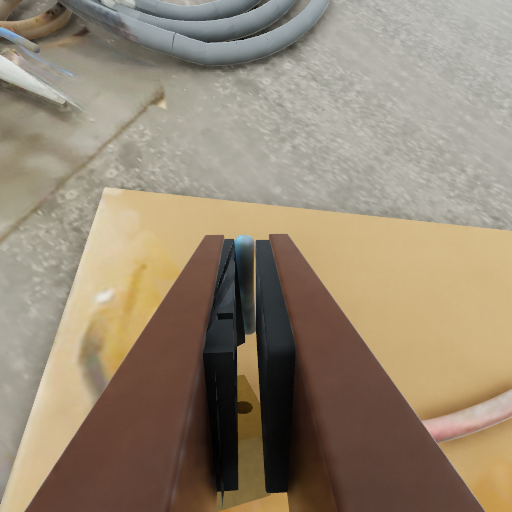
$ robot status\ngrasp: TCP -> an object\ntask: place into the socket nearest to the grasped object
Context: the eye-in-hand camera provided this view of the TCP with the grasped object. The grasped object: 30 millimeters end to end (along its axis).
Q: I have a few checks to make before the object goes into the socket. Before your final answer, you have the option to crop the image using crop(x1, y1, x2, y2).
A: crop(110, 210, 380, 480)
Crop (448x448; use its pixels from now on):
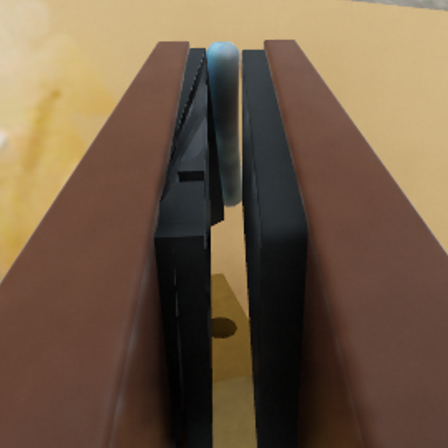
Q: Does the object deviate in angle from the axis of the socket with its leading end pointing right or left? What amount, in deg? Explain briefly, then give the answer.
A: Leading end at (230, 201)
30 mm back along its center line: (222, 45)
If it were straight, that would be at (244, 24)
The difference has a component of 19.1 px left
At about 6.78 px/mm, that's 19.1 / 6.78 = 2.8 mm
Its rear end leans asin(2.8 / 30) = 5° that way, so its leading end points right
So: right, 5°
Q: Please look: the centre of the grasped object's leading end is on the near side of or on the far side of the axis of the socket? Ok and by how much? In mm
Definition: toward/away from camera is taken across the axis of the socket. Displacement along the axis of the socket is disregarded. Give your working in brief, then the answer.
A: Leading end at (230, 201), socket at (220, 327)
Gap along the axis ≈ 25.3 mm
Pushed straight in, it lands at (219, 334)
Its miss has a component of 6.8 px to the near side
Scale that way ≈ 3.84 px/mm
Offset = 6.8 / 3.84 = 1.8 mm
So: near side, 1.8 mm
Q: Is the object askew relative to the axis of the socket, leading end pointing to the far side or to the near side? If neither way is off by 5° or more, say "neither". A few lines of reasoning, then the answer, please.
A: If it were straight, the object would be seen about 66° from end-on
It's seen about 44° from end-on
Its rear end leans 66 - 44 = 22° to the near side, so its leading end points to the far side
So: far side
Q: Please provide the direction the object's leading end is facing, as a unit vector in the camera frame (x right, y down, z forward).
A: [0.02, 0.85, 0.53]
